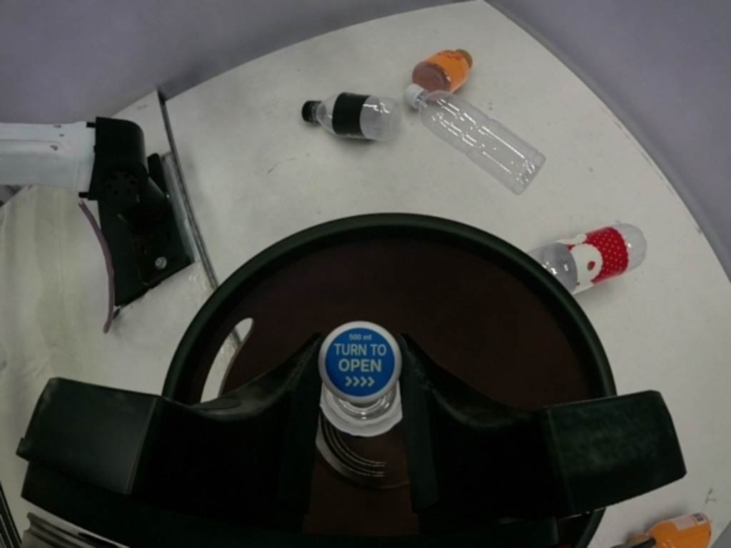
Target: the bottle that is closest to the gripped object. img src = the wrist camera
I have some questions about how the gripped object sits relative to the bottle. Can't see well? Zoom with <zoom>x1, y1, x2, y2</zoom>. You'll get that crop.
<zoom>250, 270, 410, 430</zoom>
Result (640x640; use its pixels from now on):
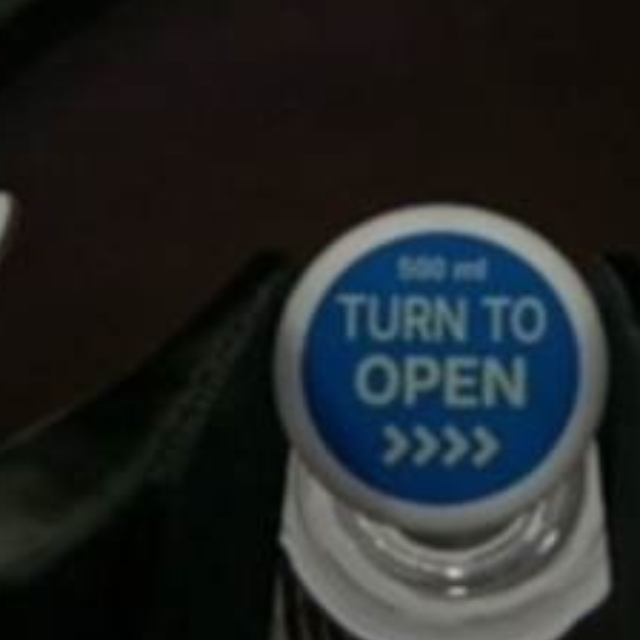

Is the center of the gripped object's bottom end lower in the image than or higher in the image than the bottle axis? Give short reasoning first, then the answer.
Leading end at (443, 379), bottle at (446, 470)
Gap along the axis ≈ 30.3 mm
Pushed straight on, it lands at (451, 401)
Its miss has a component of 68.8 px toward the top of the picture
Scale that way ≈ 8.3 px/mm
Offset = 68.8 / 8.3 = 8.3 mm
Answer: higher

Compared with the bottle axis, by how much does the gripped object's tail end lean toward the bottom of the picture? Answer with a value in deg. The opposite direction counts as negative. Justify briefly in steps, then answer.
Leading end at (443, 379)
10 mm back along its center line: (441, 371)
If it were straight, that would be at (440, 369)
The difference has a component of 2.1 px toward the bottom of the picture
At about 10.74 px/mm, that's 2.1 / 10.74 = 0.2 mm
Its tail end leans asin(0.2 / 10) = 1° that way, so its leading end points toward the top of the picture
Answer: 1

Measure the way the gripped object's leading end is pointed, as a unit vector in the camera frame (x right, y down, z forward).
[0.01, 0.31, 0.95]

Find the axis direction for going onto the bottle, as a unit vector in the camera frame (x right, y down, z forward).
[0.02, 0.33, 0.94]

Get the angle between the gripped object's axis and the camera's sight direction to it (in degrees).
4°

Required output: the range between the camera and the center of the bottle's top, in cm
17.4 cm
